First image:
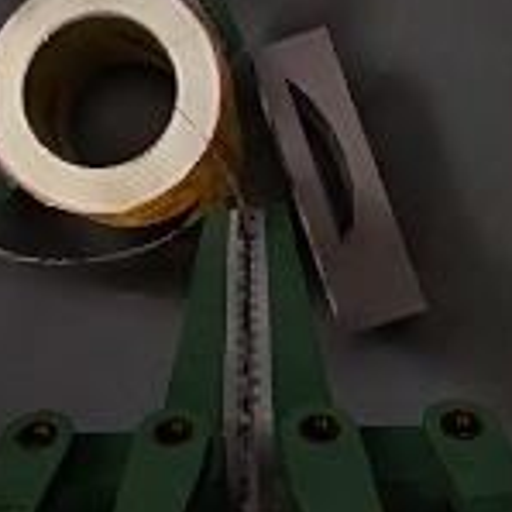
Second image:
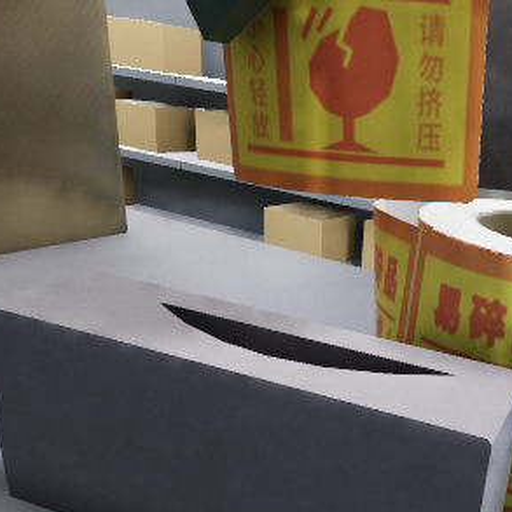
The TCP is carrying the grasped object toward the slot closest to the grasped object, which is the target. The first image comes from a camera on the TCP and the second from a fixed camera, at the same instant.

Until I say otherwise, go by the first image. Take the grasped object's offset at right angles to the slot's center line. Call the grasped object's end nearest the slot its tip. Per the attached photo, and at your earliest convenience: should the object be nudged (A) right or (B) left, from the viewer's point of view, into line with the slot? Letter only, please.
A
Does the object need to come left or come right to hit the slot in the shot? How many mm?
Right, 26.1 mm
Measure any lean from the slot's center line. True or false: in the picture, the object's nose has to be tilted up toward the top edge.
False
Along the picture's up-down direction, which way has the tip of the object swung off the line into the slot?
Upward
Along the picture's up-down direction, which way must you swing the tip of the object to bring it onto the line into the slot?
Downward
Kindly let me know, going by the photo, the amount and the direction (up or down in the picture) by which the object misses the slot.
Down, 15.8 mm
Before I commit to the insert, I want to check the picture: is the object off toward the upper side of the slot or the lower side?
It's off toward the lower side in the picture.
